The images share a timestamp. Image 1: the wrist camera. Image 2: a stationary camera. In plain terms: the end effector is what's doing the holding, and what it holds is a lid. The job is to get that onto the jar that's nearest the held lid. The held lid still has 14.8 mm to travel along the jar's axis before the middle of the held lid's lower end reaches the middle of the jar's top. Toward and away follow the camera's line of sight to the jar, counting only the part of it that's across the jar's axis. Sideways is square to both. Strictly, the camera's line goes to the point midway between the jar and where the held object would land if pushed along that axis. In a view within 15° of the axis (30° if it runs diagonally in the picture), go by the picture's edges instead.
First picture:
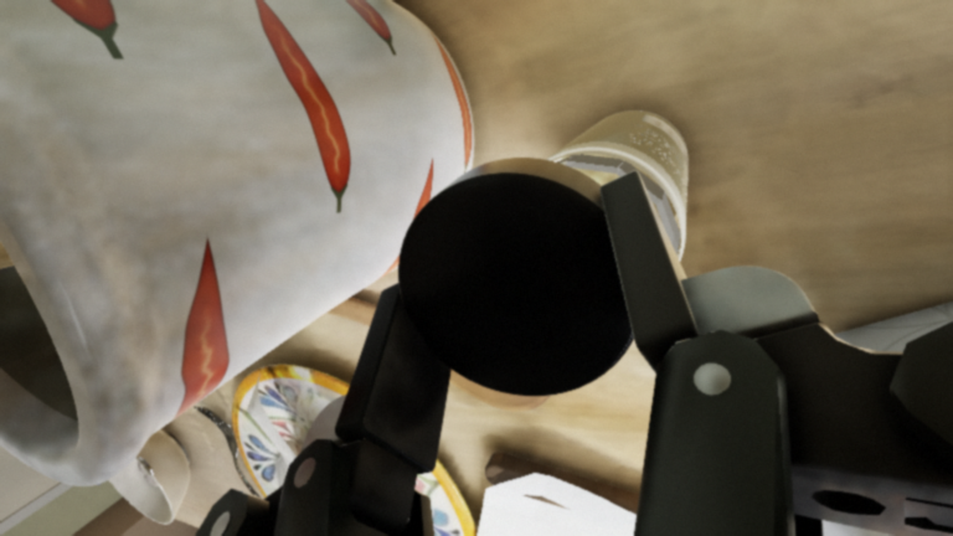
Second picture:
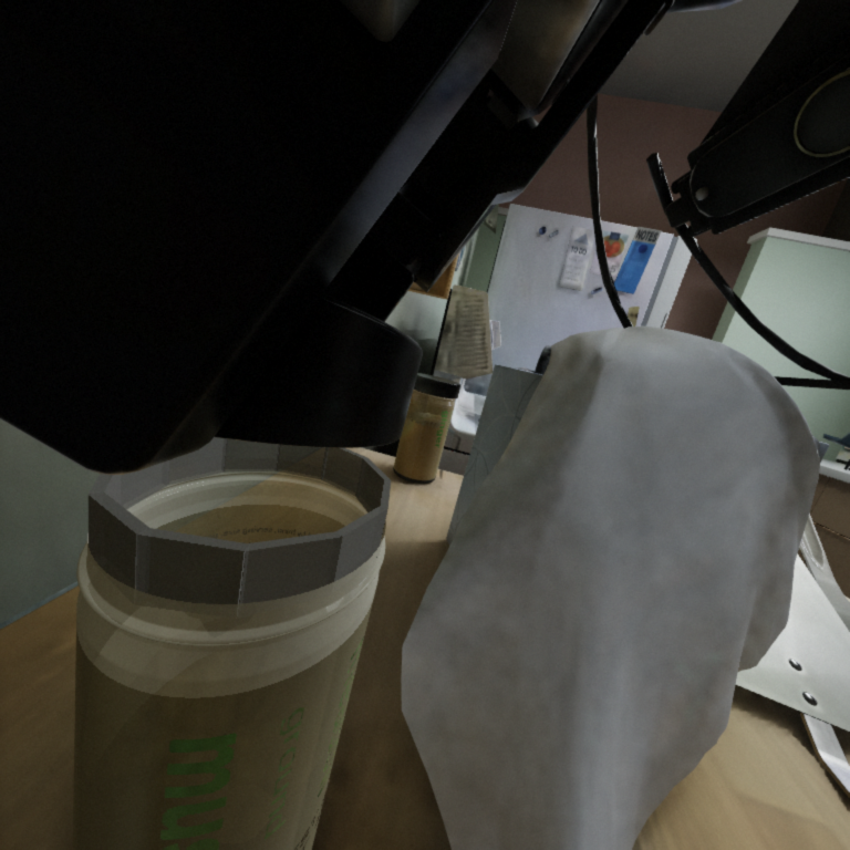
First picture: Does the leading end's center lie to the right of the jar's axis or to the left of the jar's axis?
left
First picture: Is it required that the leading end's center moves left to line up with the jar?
no
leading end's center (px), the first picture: [523, 270]
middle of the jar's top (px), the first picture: [578, 252]
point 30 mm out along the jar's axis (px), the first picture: [541, 309]
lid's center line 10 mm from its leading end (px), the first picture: [512, 290]
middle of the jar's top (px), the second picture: [269, 470]
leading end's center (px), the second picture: [230, 390]
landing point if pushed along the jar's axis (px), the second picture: [221, 485]
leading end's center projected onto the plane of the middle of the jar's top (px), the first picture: [542, 247]
